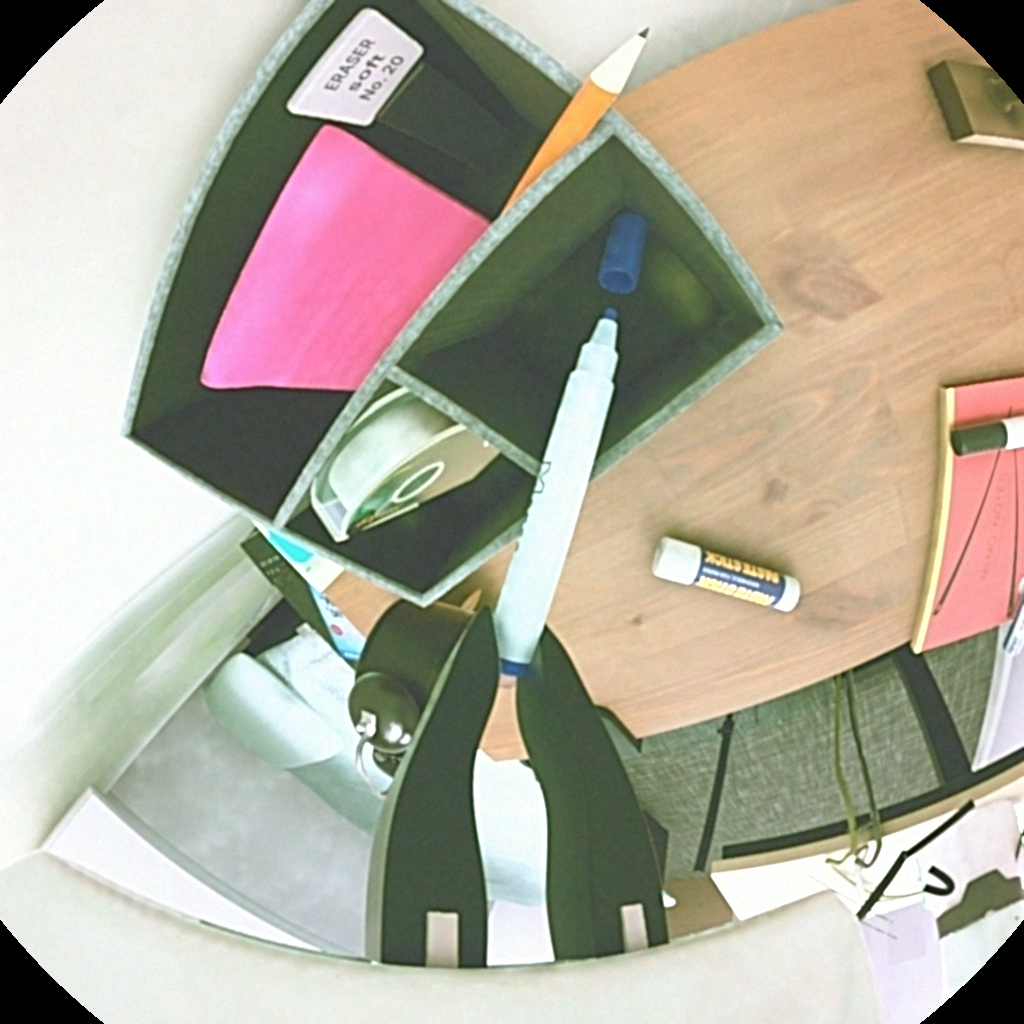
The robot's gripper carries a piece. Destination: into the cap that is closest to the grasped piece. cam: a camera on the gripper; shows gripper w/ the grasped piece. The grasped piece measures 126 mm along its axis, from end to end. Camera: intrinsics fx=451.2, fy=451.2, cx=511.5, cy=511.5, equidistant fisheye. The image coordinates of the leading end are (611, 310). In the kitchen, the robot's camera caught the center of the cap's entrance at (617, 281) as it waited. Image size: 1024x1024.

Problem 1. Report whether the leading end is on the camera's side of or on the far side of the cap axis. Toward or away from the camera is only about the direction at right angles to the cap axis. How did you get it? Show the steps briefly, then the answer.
Leading end at (611, 310), cap at (617, 281)
Gap along the axis ≈ 18.7 mm
Pushed straight in, it lands at (620, 273)
Its miss has a component of 8.7 px towards the camera
Scale that way ≈ 1.65 px/mm
Offset = 8.7 / 1.65 = 5.3 mm
Answer: Camera's side
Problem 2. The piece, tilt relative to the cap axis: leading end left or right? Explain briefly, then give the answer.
Leading end at (611, 310)
50 mm back along its center line: (574, 439)
If it were straight, that would be at (579, 438)
The difference has a component of 4.8 px left
At about 3.2 px/mm, that's 4.8 / 3.2 = 1.5 mm
Its back end leans asin(1.5 / 50) = 2° that way, so its leading end points right
Answer: Right
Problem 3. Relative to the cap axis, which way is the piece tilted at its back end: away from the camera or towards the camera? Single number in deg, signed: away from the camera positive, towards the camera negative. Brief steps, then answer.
Leading end at (611, 310)
50 mm back along its center line: (574, 439)
If it were straight, that would be at (579, 438)
The difference has a component of 2.3 px away from the camera
At about 1.06 px/mm, that's 2.3 / 1.06 = 2.2 mm
Its back end leans asin(2.2 / 50) = 3° that way, so its leading end points towards the camera
Answer: +3
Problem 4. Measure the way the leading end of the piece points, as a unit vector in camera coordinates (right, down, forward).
[0.30, -0.95, 0.10]
